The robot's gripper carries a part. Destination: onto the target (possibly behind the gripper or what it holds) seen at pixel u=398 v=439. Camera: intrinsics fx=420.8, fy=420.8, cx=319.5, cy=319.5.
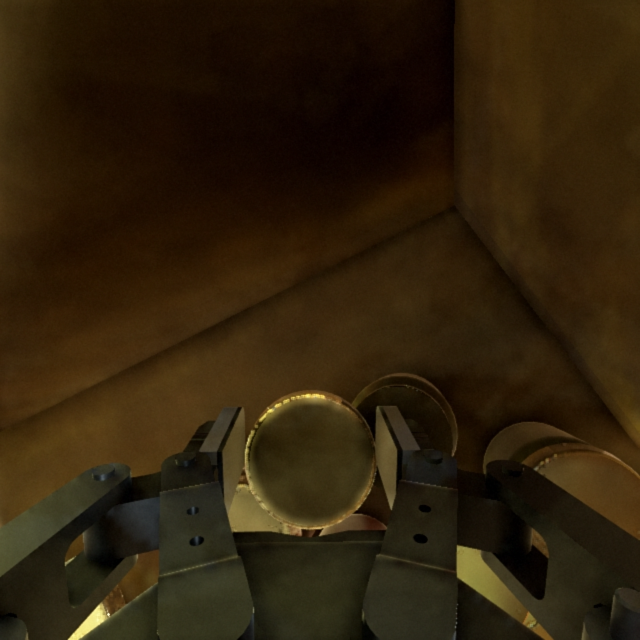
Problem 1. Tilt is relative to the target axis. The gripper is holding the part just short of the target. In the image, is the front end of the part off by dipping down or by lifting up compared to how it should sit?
down

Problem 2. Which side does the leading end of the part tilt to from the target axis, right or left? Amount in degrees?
left, 13°

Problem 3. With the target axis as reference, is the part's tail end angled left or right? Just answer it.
right

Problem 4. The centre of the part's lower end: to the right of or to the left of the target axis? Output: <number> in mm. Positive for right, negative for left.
-34

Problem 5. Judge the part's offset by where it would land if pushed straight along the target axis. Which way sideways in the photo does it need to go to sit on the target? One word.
right

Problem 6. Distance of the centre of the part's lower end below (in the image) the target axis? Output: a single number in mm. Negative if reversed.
5
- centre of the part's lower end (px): (311, 455)
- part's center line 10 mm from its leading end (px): (310, 459)
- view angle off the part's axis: 9°
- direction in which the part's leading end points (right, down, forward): [-0.01, 0.16, 0.99]

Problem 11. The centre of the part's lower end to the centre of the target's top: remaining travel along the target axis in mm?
Unclear from nearly end-on: roughly 7 to 26 mm. A side view would help.
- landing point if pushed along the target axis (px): (318, 448)
